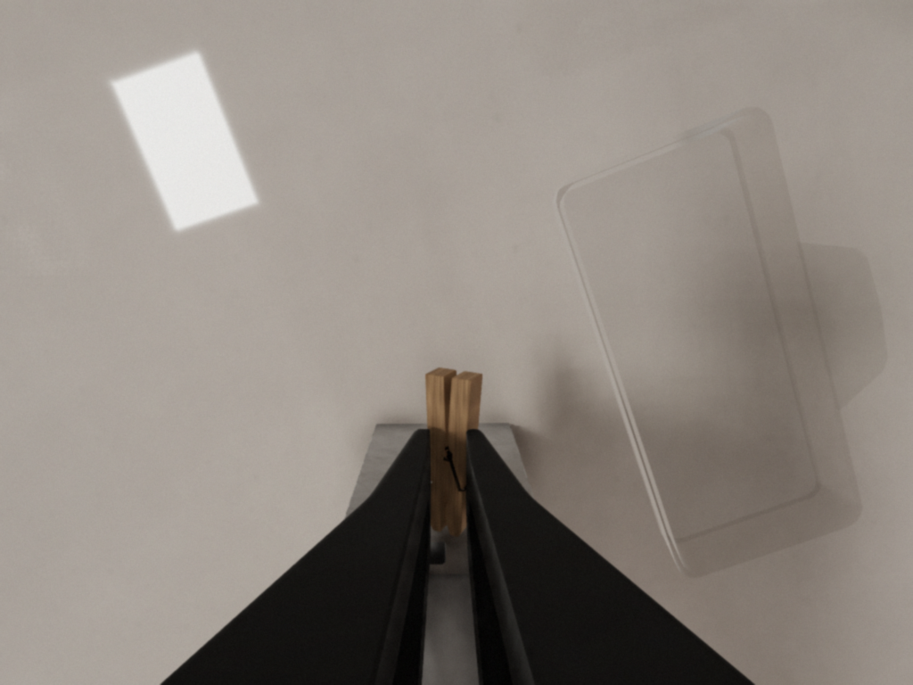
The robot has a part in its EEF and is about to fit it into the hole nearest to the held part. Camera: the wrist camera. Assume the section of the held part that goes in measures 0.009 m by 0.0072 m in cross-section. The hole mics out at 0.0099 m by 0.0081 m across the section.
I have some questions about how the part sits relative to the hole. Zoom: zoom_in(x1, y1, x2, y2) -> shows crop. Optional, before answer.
zoom_in(380, 350, 630, 600)
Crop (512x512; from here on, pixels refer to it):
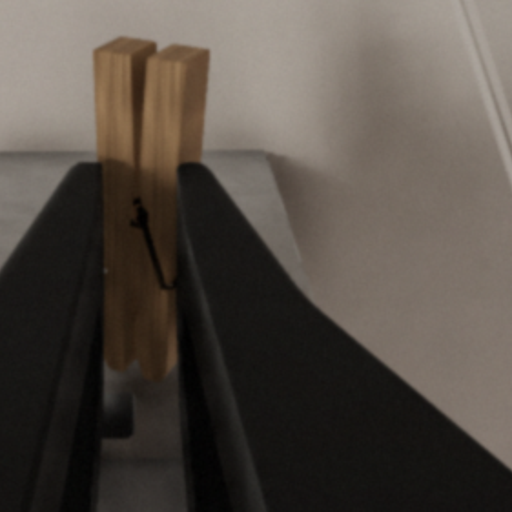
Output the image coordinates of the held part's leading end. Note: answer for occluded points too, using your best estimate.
(145, 361)
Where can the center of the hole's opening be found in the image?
(89, 415)
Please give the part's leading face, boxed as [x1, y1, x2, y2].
[100, 339, 189, 386]
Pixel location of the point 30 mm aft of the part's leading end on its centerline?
(151, 108)
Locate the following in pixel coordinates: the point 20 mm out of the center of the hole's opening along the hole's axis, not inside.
(87, 243)
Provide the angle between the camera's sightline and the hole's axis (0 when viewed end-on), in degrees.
55°
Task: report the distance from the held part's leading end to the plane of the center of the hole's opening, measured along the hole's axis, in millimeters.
2.5 mm
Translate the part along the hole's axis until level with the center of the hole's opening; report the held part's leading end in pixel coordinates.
(145, 381)
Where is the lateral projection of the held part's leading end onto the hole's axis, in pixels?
(89, 394)
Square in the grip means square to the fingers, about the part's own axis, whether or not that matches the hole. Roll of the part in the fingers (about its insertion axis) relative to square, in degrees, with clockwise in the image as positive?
27°
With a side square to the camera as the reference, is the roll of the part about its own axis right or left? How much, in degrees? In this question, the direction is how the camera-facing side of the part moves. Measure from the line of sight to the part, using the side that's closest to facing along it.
left, 25°
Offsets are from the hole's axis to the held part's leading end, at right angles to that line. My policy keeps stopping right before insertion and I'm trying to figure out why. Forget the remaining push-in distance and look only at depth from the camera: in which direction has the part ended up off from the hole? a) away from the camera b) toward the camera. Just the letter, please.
a
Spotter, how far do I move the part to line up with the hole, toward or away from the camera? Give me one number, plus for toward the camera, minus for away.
+6.0 mm
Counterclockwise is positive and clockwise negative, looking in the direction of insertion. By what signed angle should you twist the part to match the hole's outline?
+27°
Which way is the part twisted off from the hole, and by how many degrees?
Clockwise, 27°
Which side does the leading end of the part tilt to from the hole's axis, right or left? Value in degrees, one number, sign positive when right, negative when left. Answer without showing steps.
-1
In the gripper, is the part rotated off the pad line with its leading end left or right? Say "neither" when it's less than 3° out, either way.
neither
